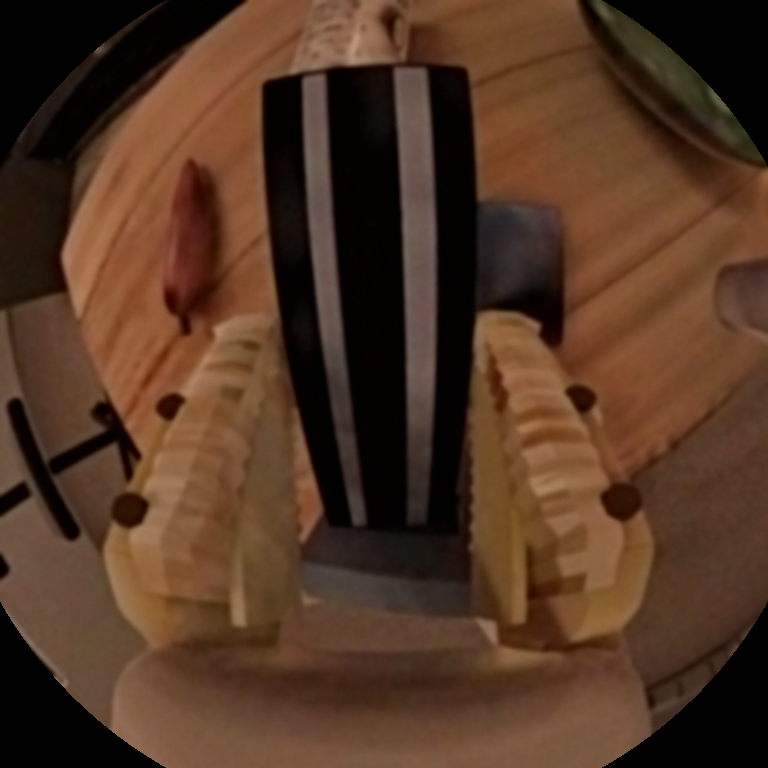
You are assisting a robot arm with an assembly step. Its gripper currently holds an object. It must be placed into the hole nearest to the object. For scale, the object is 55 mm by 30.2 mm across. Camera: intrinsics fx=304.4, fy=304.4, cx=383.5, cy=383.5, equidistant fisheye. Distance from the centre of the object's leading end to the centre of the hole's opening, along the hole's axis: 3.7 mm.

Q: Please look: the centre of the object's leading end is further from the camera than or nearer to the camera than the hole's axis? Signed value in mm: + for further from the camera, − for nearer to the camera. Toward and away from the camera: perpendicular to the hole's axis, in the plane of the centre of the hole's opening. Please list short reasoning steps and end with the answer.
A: Leading end at (389, 503), hole at (402, 510)
Gap along the axis ≈ 3.7 mm
Pushed straight in, it lands at (389, 508)
Its miss has a component of 2.6 px further from the camera
Scale that way ≈ 1.28 px/mm
Offset = 2.6 / 1.28 = 2.0 mm
=> 2.0
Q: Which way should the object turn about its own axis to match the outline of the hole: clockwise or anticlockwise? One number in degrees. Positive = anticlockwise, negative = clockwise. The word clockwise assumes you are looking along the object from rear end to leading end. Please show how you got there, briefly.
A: Across its leading end, its midline runs from (332, 503) to (446, 499)
Matched to the hole, that would run from (334, 495) to (446, 508)
So it's rolled about 11° anticlockwise
=> -11
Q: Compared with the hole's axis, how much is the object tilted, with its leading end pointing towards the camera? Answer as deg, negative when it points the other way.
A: -13
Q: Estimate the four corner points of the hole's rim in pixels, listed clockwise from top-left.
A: (355, 488), (461, 494), (461, 535), (337, 525)
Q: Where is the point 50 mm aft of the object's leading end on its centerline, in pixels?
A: (384, 417)
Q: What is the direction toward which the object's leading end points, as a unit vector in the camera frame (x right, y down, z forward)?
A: [0.05, 0.88, 0.47]
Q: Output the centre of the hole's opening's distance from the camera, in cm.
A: 14.9 cm
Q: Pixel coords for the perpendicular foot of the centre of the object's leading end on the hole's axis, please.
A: (402, 504)
